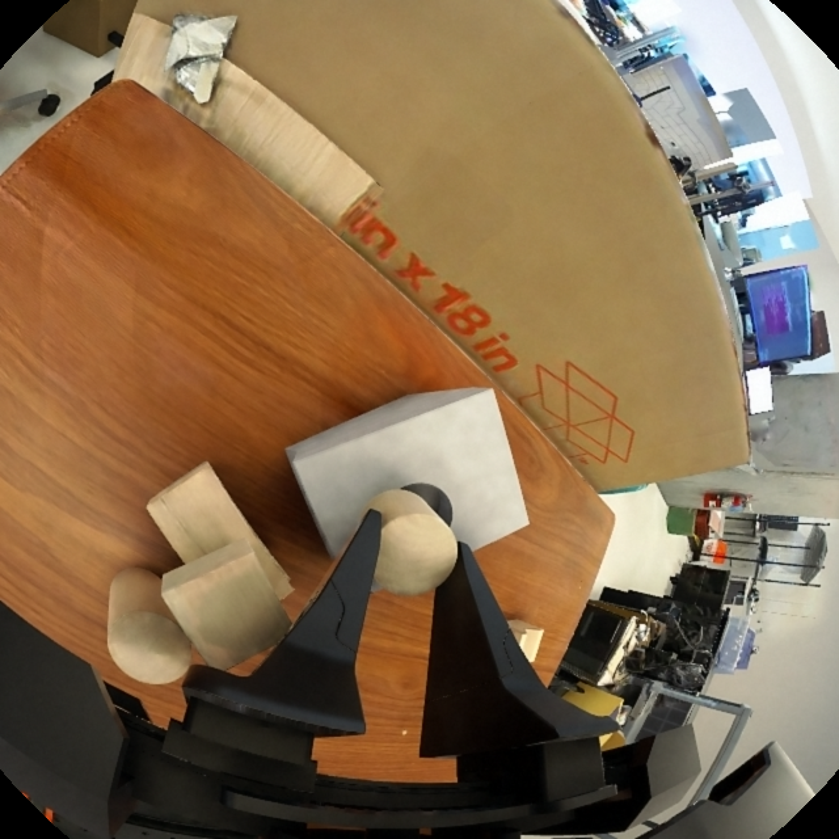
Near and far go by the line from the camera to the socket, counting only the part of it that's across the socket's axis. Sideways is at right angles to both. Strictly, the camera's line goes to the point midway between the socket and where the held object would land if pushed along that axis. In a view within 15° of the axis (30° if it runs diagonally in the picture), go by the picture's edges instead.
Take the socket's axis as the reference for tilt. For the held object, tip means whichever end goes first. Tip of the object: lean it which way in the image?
Right

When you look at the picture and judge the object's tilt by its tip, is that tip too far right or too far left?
The tip is too far left.

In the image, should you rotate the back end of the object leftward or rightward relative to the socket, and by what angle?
Leftward, 2°

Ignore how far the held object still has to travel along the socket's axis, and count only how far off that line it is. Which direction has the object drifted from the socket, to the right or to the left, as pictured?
It has drifted to the left.

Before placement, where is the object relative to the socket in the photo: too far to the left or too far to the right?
It's too far to the left.

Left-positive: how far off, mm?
9.1 mm

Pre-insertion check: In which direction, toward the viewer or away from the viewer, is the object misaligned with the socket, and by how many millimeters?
Toward the viewer, 5.7 mm

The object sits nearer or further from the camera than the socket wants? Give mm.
Nearer, 5.7 mm.
